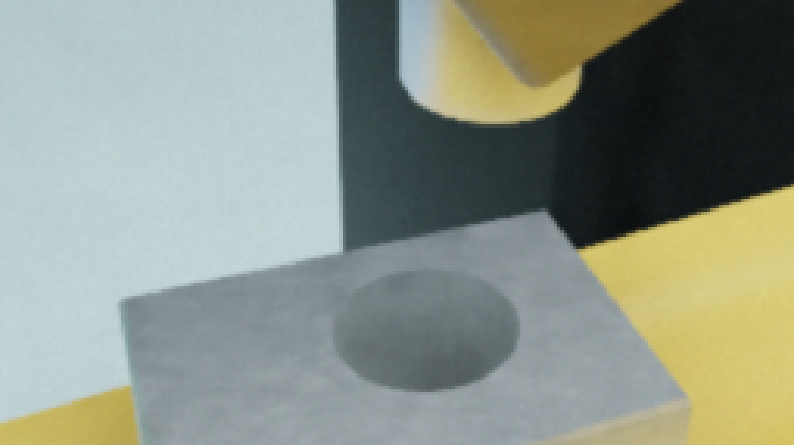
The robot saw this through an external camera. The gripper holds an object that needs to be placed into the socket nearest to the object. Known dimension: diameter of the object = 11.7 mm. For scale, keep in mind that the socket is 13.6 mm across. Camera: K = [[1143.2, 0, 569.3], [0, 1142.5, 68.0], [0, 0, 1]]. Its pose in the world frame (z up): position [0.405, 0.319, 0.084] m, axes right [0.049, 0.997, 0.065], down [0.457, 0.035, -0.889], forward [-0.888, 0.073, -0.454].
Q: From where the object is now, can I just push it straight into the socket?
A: Not yet. Move the object 3.9 mm left. Then guide it straight in.
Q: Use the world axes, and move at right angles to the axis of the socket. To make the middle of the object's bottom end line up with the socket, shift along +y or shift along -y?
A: -y
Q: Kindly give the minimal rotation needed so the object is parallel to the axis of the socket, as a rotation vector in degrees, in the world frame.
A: [0, -1, 0]
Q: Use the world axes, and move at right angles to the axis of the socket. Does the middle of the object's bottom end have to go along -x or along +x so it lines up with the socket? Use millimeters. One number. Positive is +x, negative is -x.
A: 0.2
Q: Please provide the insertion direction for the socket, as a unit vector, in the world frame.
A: [0.00, 0.00, -1.00]
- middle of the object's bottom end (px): (490, 79)
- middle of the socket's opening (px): (427, 326)
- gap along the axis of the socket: 20.5 mm
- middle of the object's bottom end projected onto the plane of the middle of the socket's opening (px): (480, 325)
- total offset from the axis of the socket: 3.9 mm
